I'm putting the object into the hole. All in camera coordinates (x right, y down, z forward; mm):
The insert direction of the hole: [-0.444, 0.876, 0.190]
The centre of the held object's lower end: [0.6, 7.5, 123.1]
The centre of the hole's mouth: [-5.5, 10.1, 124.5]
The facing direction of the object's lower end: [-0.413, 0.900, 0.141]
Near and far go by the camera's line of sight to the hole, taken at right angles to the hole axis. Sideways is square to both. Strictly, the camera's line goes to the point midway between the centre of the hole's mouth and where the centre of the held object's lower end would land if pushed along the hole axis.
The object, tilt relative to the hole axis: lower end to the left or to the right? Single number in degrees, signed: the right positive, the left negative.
2.2

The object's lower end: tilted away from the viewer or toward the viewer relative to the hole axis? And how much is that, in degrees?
toward, 2.8 deg

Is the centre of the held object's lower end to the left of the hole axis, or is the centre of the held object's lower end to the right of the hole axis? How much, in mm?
right, 4.3 mm

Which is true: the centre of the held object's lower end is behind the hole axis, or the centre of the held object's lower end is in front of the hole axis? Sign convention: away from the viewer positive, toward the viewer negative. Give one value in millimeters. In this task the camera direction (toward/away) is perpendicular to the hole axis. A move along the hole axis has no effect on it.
-0.4
